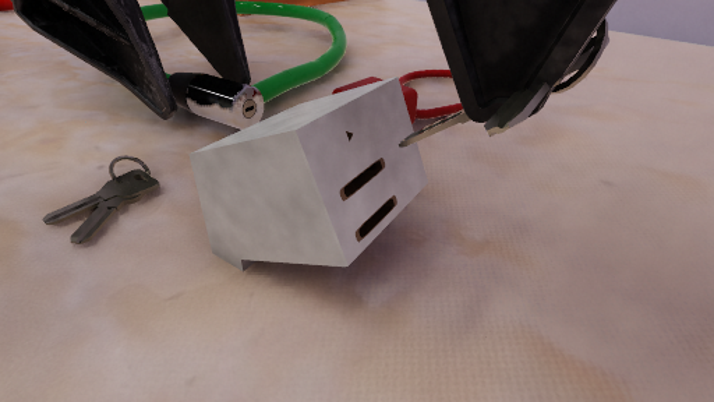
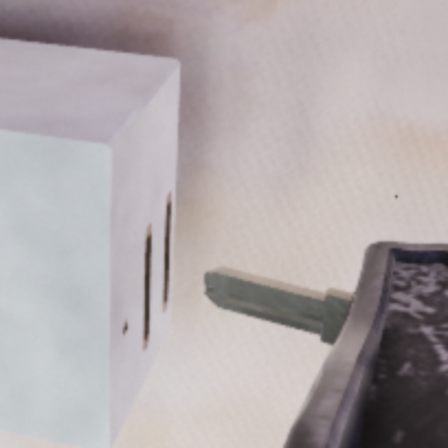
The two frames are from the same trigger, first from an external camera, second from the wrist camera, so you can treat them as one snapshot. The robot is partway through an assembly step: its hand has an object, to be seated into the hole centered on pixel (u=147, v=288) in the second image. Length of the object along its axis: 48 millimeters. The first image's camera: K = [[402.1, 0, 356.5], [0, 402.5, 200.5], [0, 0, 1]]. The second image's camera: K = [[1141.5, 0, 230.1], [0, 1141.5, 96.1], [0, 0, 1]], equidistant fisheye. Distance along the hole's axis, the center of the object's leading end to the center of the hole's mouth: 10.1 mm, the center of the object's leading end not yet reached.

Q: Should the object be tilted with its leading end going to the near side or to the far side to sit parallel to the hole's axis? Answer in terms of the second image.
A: near side
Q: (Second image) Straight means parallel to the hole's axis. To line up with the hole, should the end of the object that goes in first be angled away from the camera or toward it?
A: toward
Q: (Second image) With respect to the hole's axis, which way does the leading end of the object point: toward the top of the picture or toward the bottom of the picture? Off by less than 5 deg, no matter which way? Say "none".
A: up
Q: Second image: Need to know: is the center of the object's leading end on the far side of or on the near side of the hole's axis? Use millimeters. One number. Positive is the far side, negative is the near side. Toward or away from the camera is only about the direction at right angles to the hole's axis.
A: -8
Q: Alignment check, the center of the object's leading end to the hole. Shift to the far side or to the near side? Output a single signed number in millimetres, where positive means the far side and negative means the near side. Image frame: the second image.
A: 8
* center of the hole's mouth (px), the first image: (364, 177)
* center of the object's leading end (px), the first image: (401, 143)
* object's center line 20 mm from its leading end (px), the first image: (472, 111)
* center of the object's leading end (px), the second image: (205, 282)
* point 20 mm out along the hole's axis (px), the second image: (278, 308)
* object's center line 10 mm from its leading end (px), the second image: (270, 300)
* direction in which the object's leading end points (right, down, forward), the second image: [-0.90, -0.18, 0.39]
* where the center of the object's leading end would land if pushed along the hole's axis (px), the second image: (137, 272)
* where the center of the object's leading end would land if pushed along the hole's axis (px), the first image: (369, 149)
